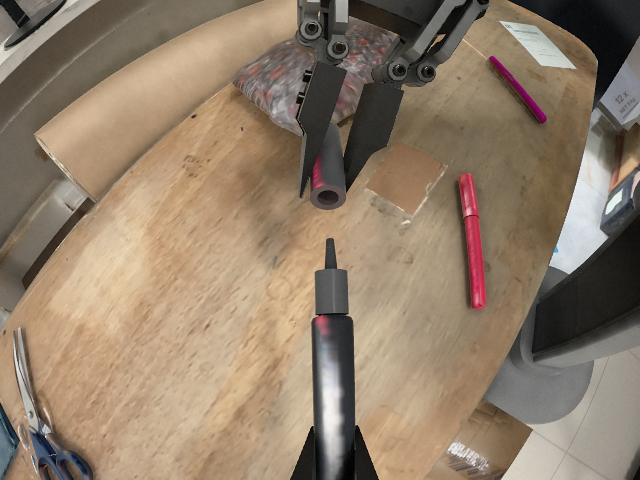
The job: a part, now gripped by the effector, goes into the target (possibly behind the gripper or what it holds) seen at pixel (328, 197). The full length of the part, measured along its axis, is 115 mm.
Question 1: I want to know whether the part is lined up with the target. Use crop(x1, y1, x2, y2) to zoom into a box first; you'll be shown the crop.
crop(190, 130, 420, 360)
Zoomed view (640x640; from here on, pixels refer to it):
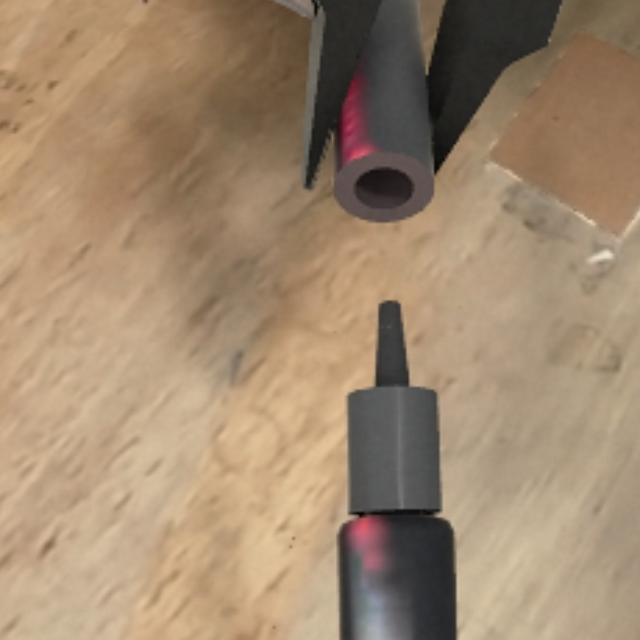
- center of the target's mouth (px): (384, 188)
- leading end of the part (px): (389, 302)
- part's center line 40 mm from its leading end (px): (397, 614)
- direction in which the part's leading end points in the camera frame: [-0.02, -0.95, 0.30]
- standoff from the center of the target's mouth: 23.6 mm
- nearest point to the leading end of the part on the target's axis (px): (387, 316)
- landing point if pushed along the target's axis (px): (386, 174)

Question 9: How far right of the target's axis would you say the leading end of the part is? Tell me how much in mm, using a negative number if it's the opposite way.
0.4

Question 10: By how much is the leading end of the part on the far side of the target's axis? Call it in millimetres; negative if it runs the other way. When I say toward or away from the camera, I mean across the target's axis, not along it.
-3.1

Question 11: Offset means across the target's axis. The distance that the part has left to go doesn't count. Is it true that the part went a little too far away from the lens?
No

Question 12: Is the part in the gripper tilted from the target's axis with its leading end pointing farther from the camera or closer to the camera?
closer

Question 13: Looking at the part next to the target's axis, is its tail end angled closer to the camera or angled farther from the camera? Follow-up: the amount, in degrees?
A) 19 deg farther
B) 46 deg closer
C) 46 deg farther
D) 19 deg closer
A
